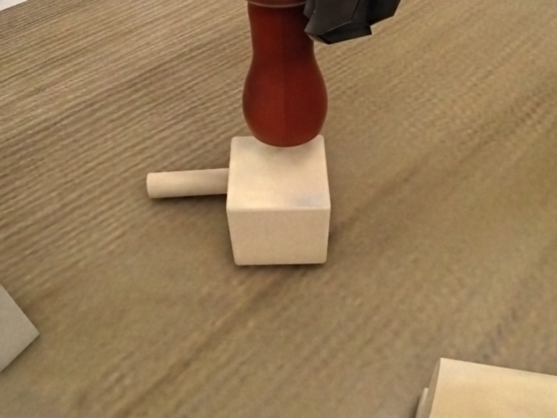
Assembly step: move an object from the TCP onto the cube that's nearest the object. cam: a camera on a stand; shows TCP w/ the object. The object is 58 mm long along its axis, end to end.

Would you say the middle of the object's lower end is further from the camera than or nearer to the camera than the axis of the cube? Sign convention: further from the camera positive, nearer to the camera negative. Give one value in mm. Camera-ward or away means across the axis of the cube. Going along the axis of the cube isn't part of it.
11.8

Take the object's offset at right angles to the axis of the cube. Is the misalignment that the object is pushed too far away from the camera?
Yes

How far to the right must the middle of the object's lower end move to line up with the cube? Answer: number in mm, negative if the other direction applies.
-2.7

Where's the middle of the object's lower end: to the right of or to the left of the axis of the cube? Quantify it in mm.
2.7 mm right
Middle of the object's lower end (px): (285, 123)
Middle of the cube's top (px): (277, 167)
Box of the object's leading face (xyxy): [247, 99, 324, 149]
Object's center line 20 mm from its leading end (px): (283, 64)
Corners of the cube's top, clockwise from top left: (231, 134), (323, 132), (331, 204), (225, 206)
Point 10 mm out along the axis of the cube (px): (276, 140)
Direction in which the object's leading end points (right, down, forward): [0.04, 0.66, 0.75]
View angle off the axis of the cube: 46 degrees
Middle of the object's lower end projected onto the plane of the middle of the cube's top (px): (286, 140)
